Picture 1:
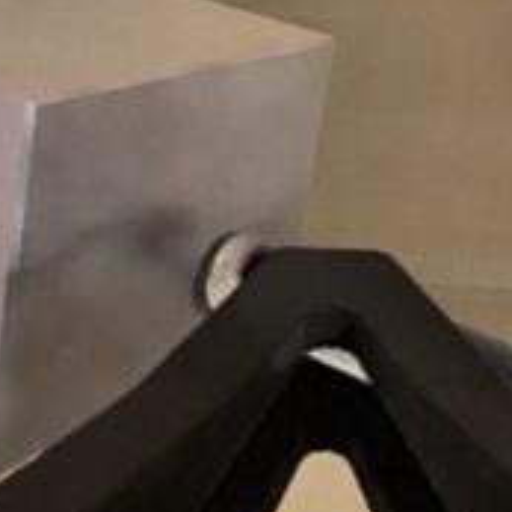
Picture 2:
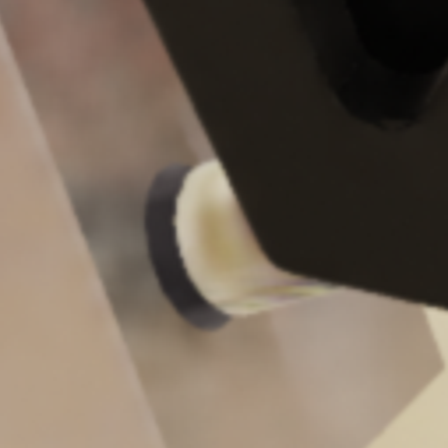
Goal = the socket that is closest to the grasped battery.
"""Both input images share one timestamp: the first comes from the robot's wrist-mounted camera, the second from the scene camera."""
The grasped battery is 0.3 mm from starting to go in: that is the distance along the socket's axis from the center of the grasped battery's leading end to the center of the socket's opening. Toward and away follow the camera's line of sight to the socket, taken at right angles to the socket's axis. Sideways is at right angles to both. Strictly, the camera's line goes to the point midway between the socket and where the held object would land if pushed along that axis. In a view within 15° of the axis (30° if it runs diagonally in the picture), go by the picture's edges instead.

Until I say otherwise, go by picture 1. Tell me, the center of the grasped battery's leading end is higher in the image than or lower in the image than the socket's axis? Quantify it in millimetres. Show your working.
Leading end at (223, 268), socket at (219, 273)
Gap along the axis ≈ 0.3 mm
Pushed straight in, it lands at (221, 268)
Its miss has a component of 6.0 px up in the image
Scale that way ≈ 8.07 px/mm
Offset = 6.0 / 8.07 = 0.7 mm
Answer: higher, 0.7 mm
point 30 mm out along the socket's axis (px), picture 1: (432, 366)
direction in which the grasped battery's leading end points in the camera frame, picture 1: [-0.83, -0.26, 0.49]
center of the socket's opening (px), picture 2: (194, 246)
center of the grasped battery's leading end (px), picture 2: (203, 244)
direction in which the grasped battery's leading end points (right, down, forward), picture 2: [-0.83, 0.25, 0.49]
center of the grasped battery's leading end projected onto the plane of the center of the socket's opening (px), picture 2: (200, 245)
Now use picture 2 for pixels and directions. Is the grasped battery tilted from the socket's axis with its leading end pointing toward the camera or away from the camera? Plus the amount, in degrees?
0°
